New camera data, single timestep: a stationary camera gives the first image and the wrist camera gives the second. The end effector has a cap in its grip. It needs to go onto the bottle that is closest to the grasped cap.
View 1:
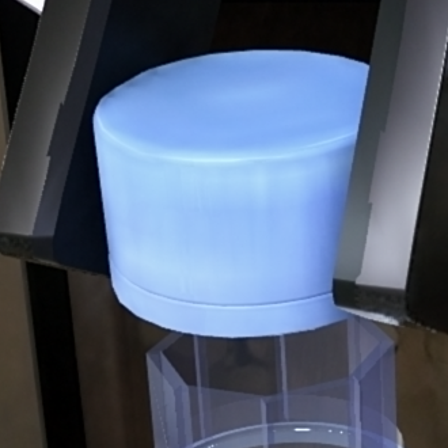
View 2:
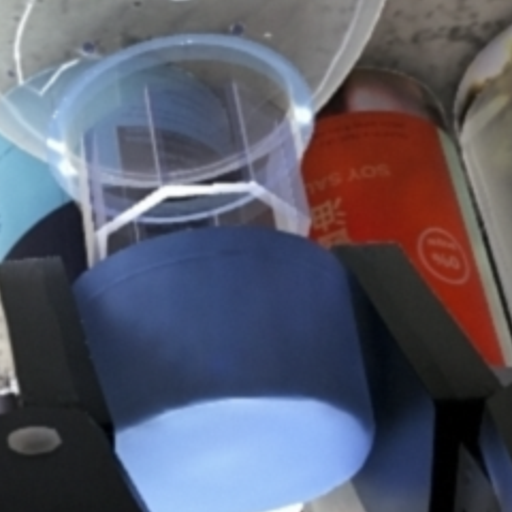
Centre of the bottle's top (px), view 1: (272, 347)
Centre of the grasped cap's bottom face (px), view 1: (267, 265)
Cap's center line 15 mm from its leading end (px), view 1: (254, 130)
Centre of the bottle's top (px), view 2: (198, 254)
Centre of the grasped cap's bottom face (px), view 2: (201, 305)
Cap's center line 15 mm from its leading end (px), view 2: (221, 433)
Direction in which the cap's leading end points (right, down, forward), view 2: [-0.05, -0.86, 0.51]
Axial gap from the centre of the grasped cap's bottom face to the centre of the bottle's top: 8.3 mm
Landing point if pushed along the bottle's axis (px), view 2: (191, 243)
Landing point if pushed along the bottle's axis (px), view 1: (271, 338)
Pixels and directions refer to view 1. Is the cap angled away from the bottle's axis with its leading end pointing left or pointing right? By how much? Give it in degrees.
Right, 2°
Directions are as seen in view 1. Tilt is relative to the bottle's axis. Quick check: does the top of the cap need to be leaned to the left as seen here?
No.
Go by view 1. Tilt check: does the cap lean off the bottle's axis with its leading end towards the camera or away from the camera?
Away
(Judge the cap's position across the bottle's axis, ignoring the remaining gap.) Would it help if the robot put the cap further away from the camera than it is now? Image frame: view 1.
No
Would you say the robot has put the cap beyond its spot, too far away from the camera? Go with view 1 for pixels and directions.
Yes
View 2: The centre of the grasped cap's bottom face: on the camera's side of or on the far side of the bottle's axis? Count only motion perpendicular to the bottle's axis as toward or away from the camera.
Camera's side
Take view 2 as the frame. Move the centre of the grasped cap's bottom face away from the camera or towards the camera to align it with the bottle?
Away
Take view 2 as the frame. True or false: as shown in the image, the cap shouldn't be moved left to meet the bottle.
True
